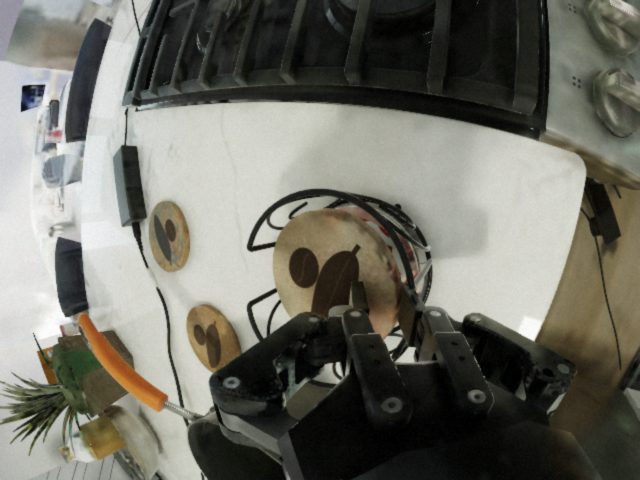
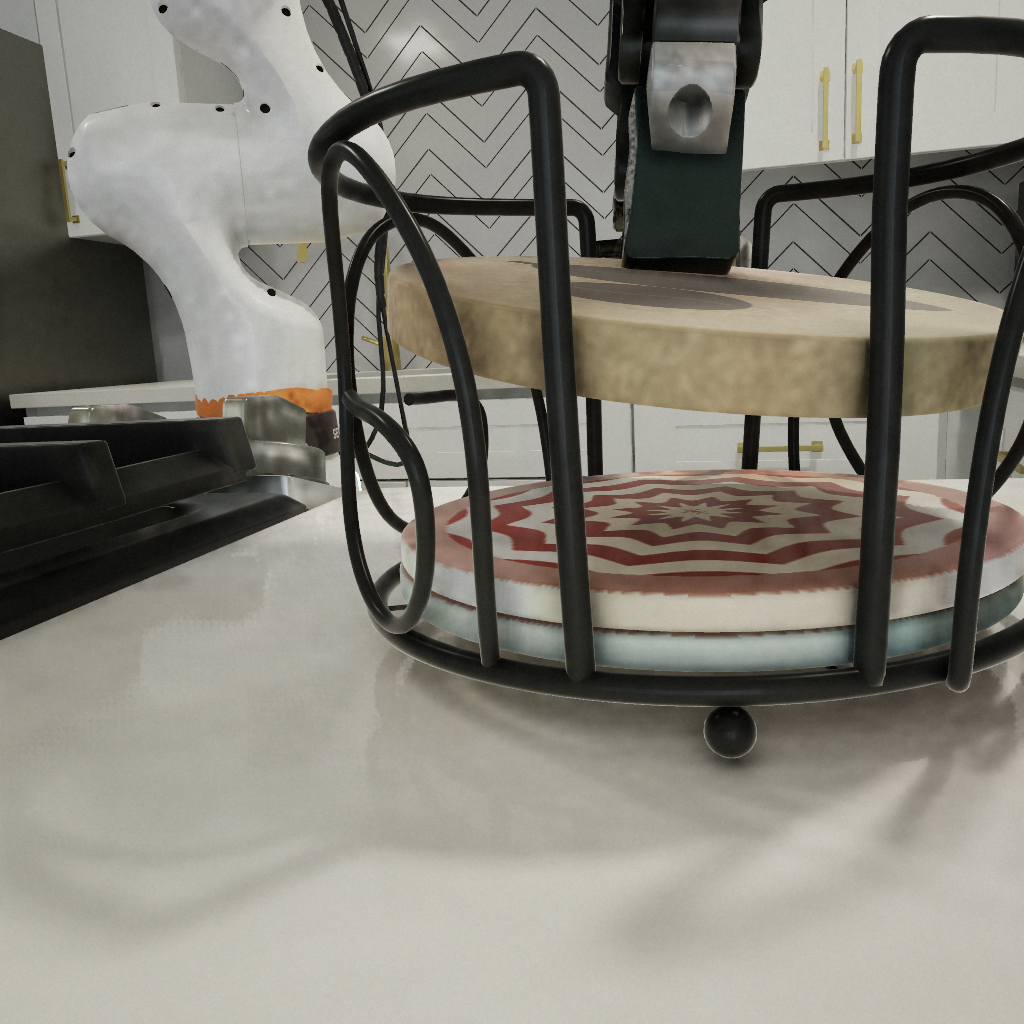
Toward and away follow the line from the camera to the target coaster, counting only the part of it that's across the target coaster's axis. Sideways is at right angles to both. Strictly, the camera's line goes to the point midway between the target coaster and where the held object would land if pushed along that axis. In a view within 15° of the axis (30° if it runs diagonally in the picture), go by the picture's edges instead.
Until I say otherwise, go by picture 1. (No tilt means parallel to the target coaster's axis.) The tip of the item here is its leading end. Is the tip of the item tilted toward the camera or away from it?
toward
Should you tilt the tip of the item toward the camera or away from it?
away
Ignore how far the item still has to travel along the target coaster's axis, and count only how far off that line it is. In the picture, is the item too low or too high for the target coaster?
It's too high in the picture.
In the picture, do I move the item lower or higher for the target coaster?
Move it lower in the picture.
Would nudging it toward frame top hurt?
Yes
